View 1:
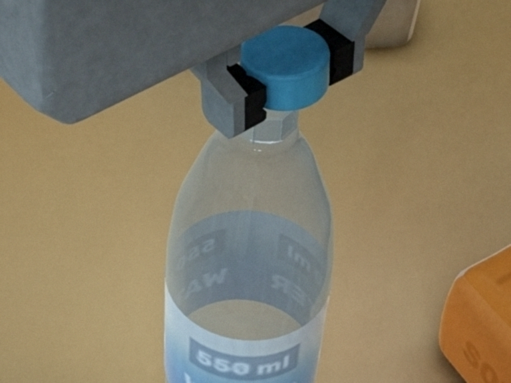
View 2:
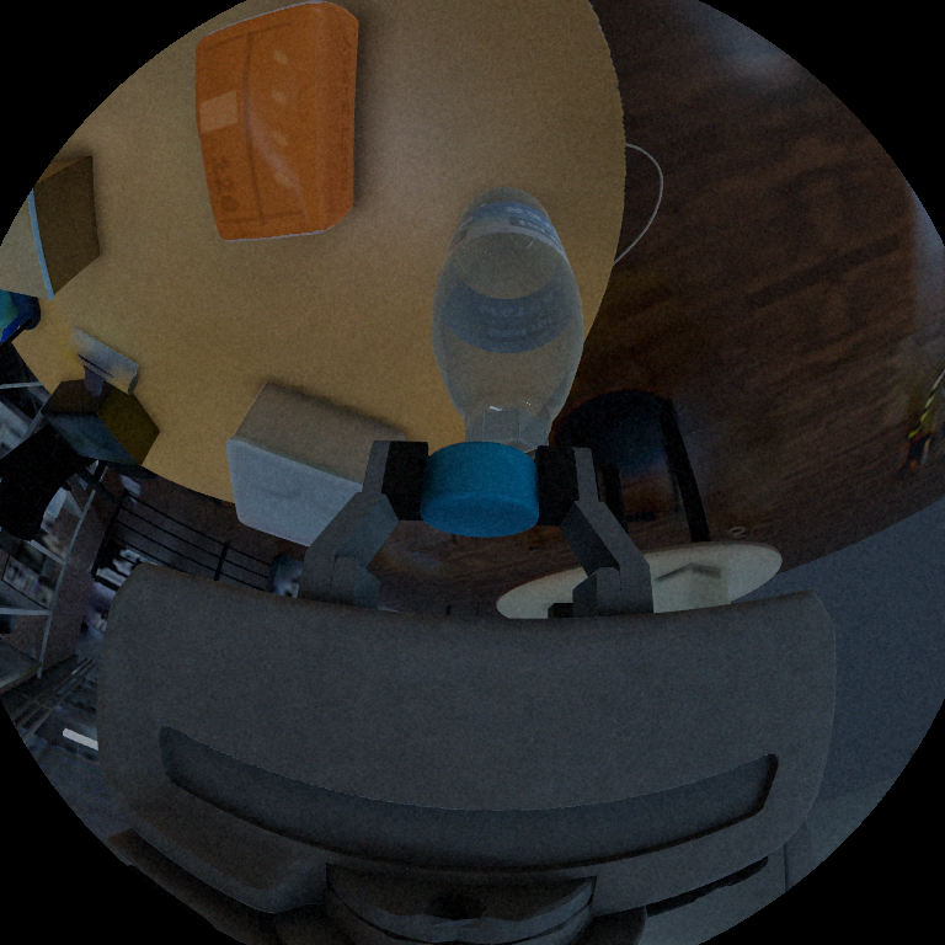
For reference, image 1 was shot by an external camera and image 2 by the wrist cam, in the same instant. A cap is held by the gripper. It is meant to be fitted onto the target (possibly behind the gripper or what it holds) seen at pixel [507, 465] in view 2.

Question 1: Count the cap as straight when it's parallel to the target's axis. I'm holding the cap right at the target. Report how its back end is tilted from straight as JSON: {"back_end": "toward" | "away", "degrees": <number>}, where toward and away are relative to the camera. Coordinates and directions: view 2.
{"back_end": "away", "degrees": 6.5}
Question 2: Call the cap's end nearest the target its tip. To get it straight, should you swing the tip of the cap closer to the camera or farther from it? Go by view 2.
farther
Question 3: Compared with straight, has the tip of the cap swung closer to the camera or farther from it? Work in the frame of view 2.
closer
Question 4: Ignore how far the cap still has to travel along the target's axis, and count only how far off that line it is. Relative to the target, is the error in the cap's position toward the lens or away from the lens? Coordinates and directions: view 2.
Toward the lens
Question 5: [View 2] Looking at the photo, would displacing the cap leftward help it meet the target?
No
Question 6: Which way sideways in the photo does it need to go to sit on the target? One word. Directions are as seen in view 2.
right
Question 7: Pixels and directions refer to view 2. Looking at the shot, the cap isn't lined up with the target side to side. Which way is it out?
Left
